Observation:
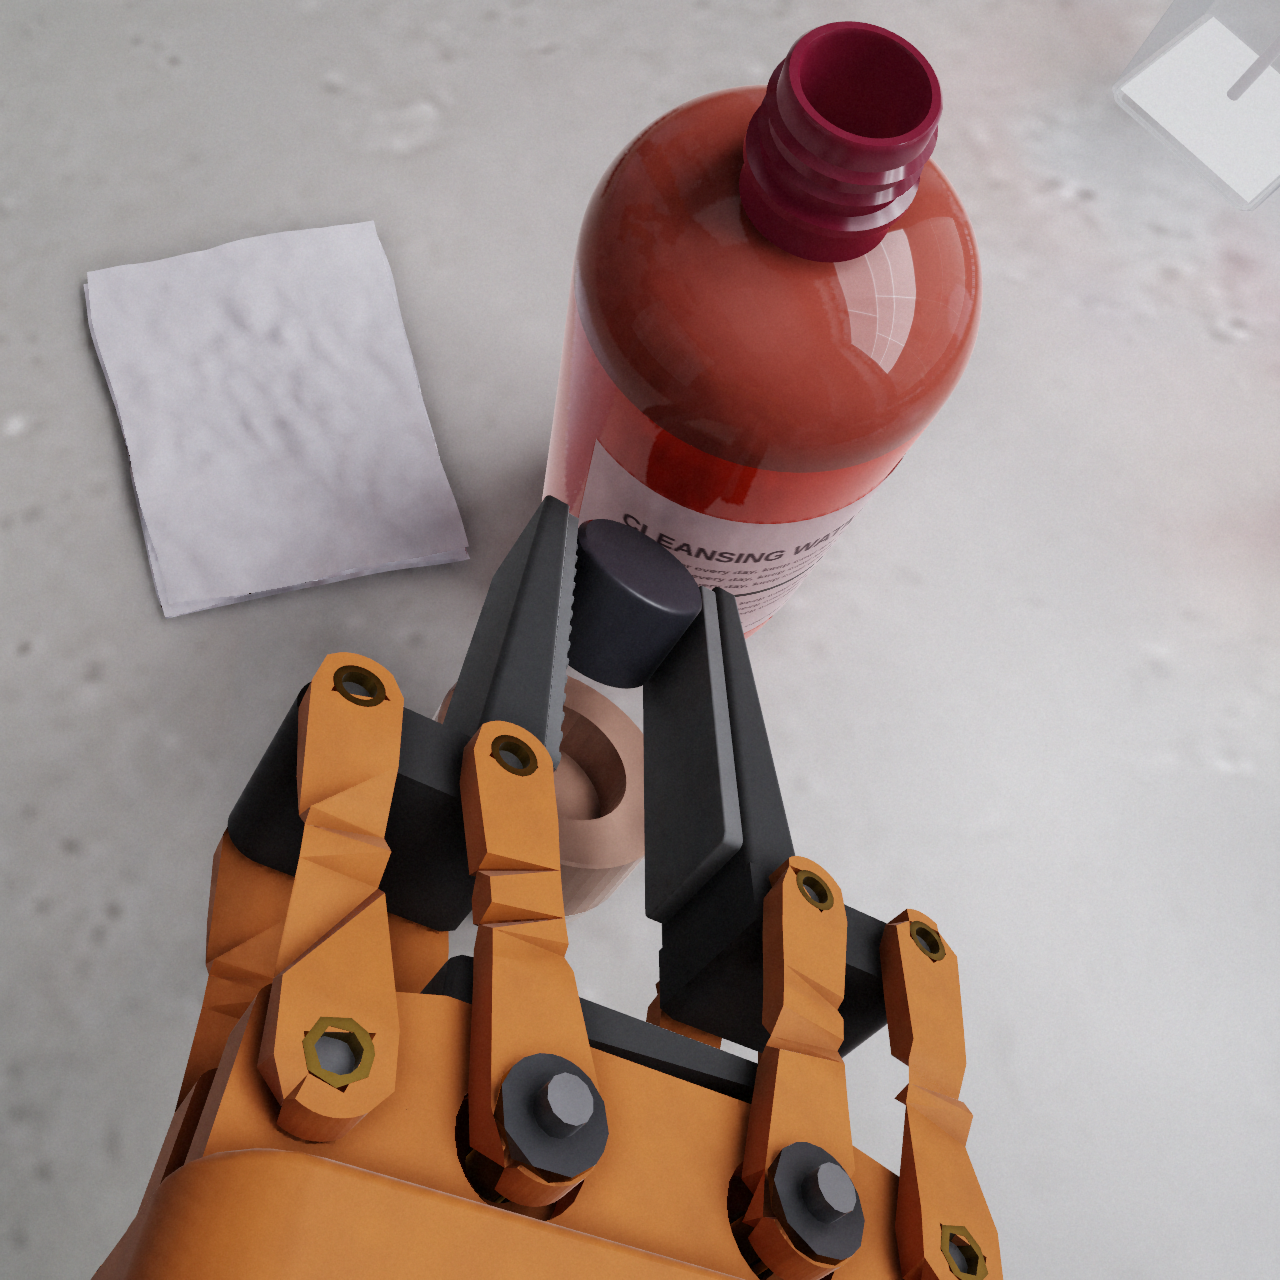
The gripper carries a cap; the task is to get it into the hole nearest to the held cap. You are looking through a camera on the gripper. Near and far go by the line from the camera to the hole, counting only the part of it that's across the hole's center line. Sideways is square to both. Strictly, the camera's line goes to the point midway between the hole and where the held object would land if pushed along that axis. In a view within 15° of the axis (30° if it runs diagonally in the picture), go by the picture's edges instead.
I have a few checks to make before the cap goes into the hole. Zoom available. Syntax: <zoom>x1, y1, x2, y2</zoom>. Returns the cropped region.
<zoom>270, 470, 720, 920</zoom>
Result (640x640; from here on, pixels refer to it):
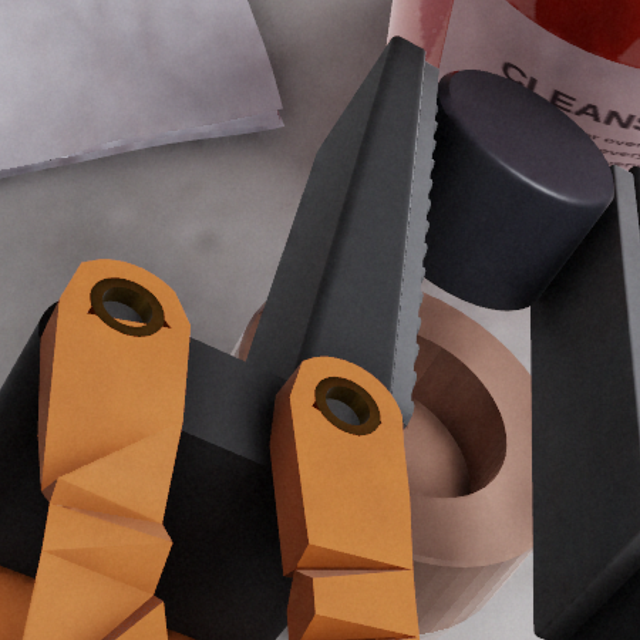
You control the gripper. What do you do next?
Swing the cap's tail end 8° toward the camera, pivoting on its leading end. Move the cap 7.9 mm right and 1.5 mm toward the camera. Then slide it straight in.
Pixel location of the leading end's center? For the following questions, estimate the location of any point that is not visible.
(455, 241)
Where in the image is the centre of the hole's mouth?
(412, 408)
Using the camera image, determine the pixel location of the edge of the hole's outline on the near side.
(369, 472)
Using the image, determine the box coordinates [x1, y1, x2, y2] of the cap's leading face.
[366, 174, 539, 313]
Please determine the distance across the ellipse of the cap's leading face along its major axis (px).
202 px
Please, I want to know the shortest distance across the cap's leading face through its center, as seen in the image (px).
92 px
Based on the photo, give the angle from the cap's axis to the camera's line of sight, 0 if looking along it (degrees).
63°
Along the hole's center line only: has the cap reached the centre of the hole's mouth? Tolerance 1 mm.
No
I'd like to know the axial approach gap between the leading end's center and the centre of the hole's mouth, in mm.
26.1 mm
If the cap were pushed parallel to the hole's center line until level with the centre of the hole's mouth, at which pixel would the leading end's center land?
(368, 369)
